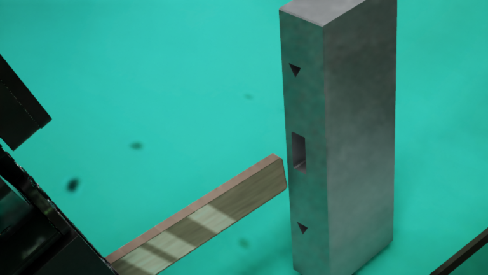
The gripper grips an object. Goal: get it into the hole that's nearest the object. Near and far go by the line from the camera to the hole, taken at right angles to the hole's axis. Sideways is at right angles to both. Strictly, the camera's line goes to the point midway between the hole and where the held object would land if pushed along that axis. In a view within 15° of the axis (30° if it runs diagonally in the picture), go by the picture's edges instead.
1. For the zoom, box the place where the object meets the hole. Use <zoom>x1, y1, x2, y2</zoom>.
<zoom>150, 105, 320, 275</zoom>
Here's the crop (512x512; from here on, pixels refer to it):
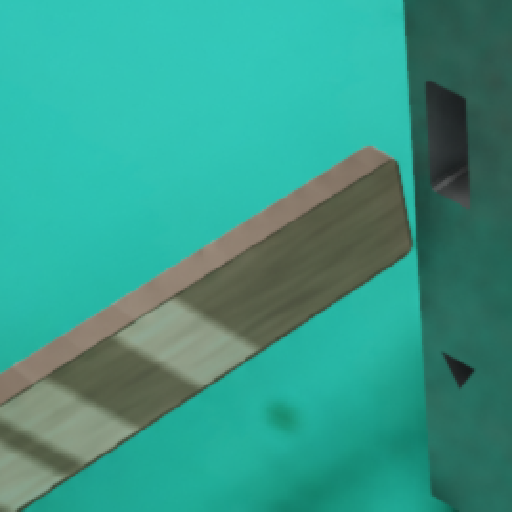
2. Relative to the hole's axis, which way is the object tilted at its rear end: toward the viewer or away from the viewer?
away
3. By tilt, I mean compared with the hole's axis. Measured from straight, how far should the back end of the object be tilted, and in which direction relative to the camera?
9°, toward the camera
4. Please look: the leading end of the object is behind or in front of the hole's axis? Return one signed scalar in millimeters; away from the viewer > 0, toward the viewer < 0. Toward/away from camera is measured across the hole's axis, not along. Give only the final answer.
8.1
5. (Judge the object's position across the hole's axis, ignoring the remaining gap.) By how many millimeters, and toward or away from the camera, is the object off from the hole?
8.1 mm away from the camera.
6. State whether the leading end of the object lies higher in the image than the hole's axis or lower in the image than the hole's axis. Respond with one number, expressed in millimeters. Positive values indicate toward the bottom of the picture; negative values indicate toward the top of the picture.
1.3
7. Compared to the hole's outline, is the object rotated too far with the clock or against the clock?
against
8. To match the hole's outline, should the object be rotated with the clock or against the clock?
with
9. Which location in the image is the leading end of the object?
[394, 194]
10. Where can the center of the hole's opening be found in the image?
[447, 144]
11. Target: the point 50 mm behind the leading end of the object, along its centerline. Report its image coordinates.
[70, 401]
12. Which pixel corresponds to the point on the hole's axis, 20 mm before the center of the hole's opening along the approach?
[336, 222]
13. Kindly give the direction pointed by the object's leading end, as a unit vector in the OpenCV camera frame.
[0.78, -0.47, 0.41]
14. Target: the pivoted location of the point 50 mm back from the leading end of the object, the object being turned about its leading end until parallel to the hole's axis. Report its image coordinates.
[102, 399]
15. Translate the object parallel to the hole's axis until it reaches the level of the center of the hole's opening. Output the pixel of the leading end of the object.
[422, 174]
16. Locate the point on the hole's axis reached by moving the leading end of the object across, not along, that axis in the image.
[419, 164]
